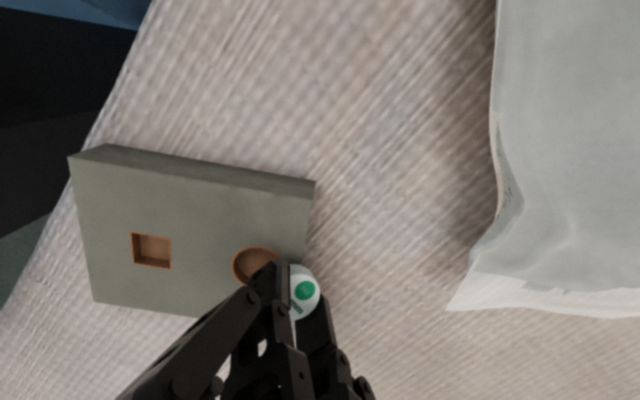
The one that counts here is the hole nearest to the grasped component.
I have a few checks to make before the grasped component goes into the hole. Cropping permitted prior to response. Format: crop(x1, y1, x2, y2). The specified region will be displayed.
crop(170, 160, 380, 370)
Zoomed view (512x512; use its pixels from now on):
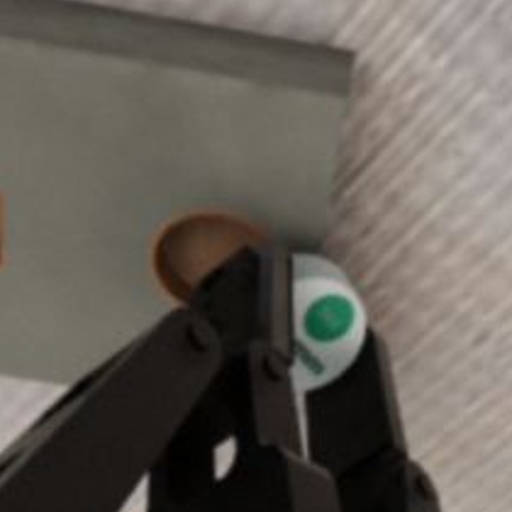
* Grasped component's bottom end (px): [293, 309]
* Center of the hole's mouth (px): [215, 266]
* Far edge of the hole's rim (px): [204, 312]
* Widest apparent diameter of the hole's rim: 125 px
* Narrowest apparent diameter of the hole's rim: 98 px
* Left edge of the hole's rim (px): [154, 251]
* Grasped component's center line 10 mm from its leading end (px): [302, 331]
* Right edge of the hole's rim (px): [276, 280]
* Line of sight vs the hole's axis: 39.6°
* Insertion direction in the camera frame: [0.03, -0.41, 0.91]
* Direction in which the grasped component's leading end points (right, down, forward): [-0.32, -0.25, 0.92]
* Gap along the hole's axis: 6.9 mm
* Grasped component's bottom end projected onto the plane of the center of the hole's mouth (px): [296, 291]

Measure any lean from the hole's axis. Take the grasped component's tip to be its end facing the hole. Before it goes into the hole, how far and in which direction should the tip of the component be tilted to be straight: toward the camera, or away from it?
14.6° toward the camera

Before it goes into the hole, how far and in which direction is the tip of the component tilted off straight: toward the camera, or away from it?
14.6° away from the camera

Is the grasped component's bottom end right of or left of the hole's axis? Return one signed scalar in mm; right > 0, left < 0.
21.7

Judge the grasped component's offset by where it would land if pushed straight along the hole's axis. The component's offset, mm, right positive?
21.7 mm

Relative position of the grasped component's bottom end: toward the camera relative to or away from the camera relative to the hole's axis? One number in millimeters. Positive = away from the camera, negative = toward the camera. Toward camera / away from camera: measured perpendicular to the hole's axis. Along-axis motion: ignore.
1.9

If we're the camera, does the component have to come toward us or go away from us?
toward us

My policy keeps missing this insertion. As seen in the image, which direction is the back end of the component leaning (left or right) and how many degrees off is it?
Right, 17.1 degrees

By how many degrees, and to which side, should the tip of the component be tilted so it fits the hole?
17.1° to the right
